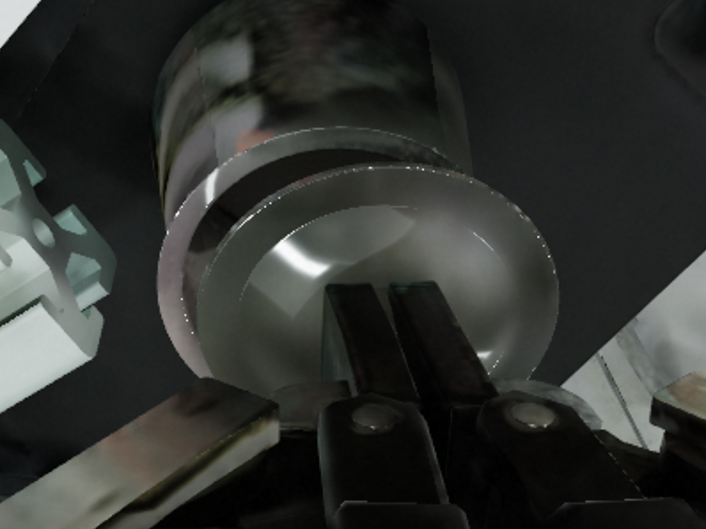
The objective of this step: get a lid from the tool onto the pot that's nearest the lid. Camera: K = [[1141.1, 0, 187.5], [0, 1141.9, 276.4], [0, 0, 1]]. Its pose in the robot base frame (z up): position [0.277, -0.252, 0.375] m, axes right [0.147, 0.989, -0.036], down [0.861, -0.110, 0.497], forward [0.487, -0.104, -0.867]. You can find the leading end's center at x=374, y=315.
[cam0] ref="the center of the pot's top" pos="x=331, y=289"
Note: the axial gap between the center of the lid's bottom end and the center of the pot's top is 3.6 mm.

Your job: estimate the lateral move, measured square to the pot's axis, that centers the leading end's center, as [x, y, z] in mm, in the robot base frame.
[-3.4, -6.2, 0.0]
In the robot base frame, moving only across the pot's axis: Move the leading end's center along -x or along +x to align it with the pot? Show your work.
Move right ≈ -5.9 mm, along [-0.07, 1.00, 0.00]
Move farther from the camera ≈ -3.8 mm, along [1.00, 0.07, 0.00]
x: -5.9 × -0.07 + -3.8 × 1.0 = -3.4 mm
Answer: -x
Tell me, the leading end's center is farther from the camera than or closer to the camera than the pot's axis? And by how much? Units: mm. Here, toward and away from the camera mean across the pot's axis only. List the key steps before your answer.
Leading end at x=374, y=315, pot at x=331, y=289
Gap along the axis ≈ 3.6 mm
Pushed straight on, it lands at x=372, y=303
Its miss has a component of 20.6 px farther from the camera
Scale that way ≈ 5.43 px/mm
Offset = 20.6 / 5.43 = 3.8 mm
Answer: 3.8 mm farther
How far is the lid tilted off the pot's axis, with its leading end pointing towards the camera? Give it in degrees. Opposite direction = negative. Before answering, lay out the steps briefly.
If it were straight, the lid would be seen about 32° from end-on
It's seen about 38° from end-on
Its tail end leans 38 - 32 = 6° farther from the camera, so its leading end points closer to the camera
Answer: 6
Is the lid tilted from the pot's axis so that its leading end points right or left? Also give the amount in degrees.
1 degree right
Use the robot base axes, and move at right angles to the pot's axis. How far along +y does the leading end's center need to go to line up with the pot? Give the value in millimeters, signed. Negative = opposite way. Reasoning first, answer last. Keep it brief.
Move right ≈ -5.9 mm, along [-0.07, 1.00, 0.00]
Move farther from the camera ≈ -3.8 mm, along [1.00, 0.07, 0.00]
y: -5.9 × 1.0 + -3.8 × 0.07 = -6.2 mm
Answer: -6.2
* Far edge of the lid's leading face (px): x=395, y=443
